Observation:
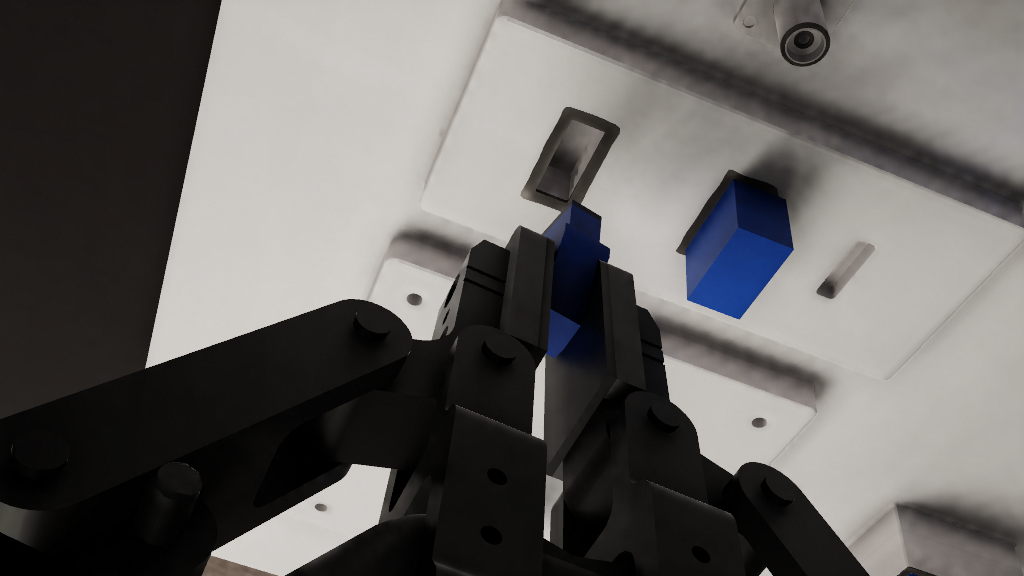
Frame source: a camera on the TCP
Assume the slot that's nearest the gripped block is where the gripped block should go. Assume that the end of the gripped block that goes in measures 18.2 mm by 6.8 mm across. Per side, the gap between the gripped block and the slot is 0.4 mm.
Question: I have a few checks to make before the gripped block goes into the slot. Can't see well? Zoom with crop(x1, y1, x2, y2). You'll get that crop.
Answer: crop(400, 30, 720, 350)
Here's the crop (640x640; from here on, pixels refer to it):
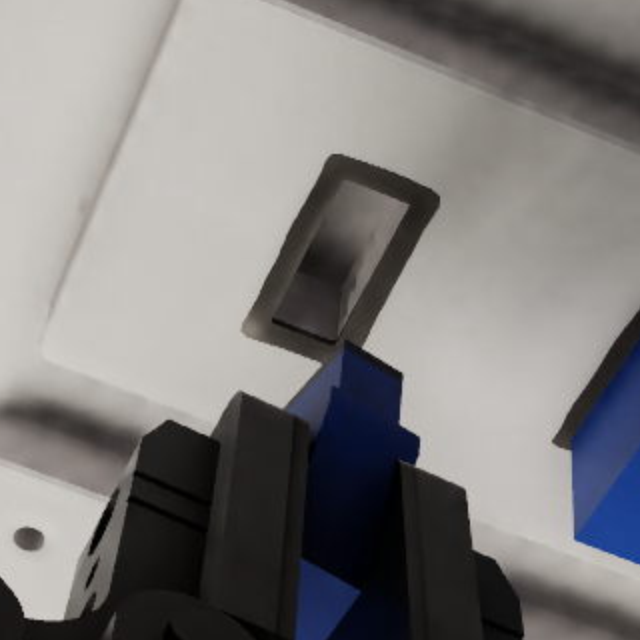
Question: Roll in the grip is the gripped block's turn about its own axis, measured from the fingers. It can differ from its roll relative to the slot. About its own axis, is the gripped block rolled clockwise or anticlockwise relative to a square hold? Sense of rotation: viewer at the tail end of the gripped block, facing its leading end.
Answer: clockwise
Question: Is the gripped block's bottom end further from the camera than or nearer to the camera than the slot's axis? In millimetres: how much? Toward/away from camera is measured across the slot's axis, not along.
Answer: 5.0 mm further
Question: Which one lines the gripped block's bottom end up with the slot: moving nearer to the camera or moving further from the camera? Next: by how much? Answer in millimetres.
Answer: 5.0 mm nearer
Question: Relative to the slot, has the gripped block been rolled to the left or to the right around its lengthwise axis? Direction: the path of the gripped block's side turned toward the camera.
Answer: right
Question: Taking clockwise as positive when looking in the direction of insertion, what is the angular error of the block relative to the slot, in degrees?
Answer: 11°
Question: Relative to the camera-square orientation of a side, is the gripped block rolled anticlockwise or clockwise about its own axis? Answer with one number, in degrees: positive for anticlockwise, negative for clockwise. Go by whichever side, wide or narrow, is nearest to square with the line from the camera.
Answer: -28
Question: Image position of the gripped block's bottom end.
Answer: [320, 416]
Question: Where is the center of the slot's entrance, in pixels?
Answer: [339, 265]
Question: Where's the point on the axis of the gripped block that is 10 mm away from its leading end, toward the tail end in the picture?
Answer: [311, 483]
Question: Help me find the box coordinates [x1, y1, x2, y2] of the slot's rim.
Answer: [268, 177, 413, 347]
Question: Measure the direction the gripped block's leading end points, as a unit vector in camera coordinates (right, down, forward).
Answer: [0.12, -0.66, 0.74]
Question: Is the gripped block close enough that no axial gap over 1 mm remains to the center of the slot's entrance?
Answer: no
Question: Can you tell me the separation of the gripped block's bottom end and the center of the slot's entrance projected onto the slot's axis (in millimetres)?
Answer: 18.4
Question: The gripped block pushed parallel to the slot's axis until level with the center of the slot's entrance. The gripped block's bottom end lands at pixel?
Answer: [333, 304]
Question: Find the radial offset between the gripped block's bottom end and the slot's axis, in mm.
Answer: 5.0
